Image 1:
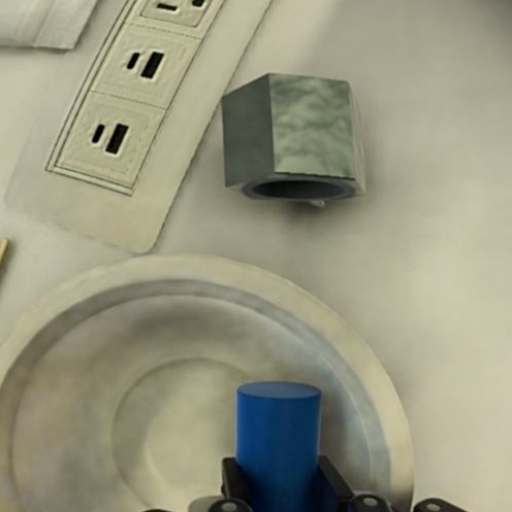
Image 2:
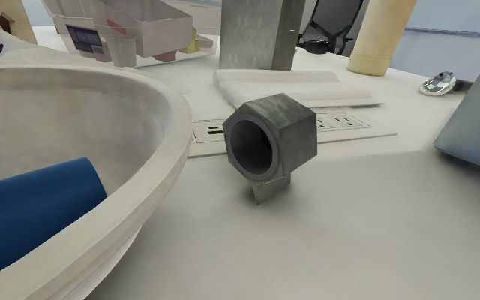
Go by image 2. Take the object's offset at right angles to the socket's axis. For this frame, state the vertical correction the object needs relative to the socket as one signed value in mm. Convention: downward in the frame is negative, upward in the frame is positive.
-6.0 mm

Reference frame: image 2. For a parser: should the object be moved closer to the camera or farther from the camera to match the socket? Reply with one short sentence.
It should be moved closer to the camera.
